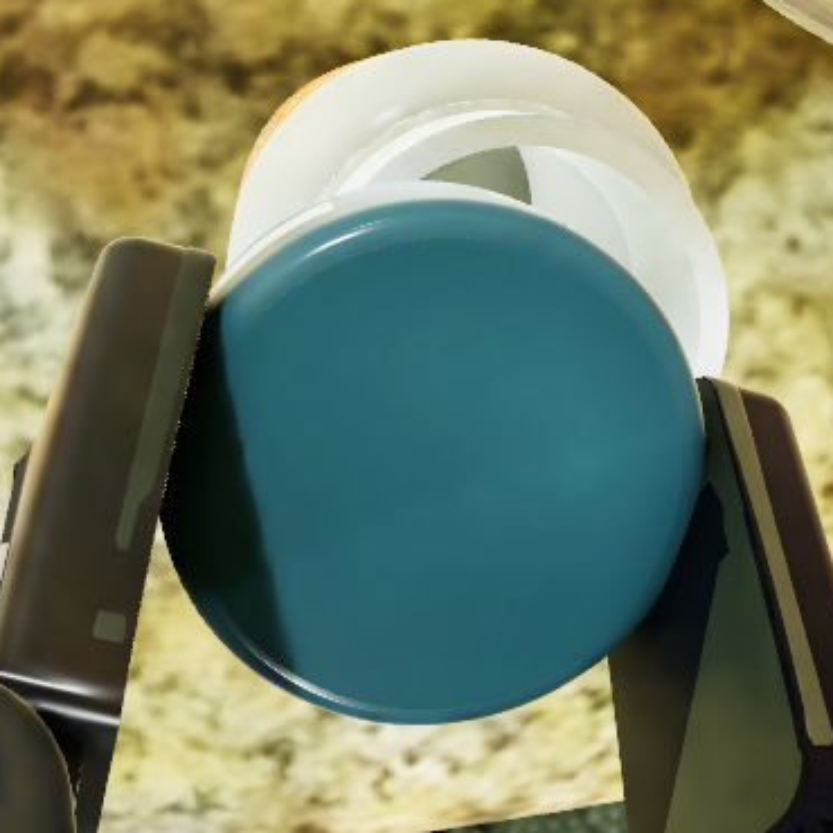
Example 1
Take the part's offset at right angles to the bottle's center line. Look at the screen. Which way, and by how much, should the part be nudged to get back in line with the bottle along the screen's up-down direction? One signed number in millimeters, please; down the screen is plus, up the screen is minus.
-6 mm
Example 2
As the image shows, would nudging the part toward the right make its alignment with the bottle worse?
No
